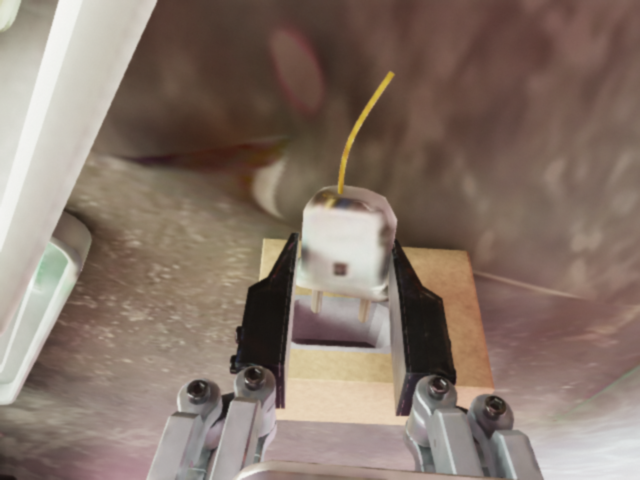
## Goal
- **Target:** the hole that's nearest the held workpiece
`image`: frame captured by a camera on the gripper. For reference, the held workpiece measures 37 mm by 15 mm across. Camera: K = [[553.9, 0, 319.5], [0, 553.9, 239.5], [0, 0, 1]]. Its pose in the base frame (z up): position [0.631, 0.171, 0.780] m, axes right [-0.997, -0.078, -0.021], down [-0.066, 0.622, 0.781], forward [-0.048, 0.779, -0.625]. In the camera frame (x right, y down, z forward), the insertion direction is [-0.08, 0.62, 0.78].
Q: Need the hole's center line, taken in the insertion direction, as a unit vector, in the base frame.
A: [0.00, 1.00, 0.00]
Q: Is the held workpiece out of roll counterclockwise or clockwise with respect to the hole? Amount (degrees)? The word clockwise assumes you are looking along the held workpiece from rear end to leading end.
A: 13° clockwise
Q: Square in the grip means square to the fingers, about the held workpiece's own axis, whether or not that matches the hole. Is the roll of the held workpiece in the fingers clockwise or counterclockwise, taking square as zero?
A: clockwise
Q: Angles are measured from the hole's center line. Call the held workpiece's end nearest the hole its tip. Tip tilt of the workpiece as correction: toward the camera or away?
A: As correction, the tip should be tilted 15° away from the camera.
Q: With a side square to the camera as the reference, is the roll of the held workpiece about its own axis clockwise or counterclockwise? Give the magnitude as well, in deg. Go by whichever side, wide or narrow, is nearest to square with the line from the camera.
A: 7° clockwise
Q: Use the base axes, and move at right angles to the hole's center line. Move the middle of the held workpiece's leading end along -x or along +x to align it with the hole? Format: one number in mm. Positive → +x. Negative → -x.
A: -0.3
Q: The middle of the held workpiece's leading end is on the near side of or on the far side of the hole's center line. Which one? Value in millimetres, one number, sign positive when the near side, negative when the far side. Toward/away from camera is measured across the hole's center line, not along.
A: -0.2
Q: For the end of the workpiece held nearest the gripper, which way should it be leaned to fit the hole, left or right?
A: right
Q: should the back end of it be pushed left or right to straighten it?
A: right
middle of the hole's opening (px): x=338, y=323
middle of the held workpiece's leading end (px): x=339, y=316
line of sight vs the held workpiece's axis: 47°
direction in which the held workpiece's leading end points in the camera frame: [-0.06, 0.81, 0.58]
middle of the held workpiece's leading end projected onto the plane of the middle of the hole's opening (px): x=338, y=322
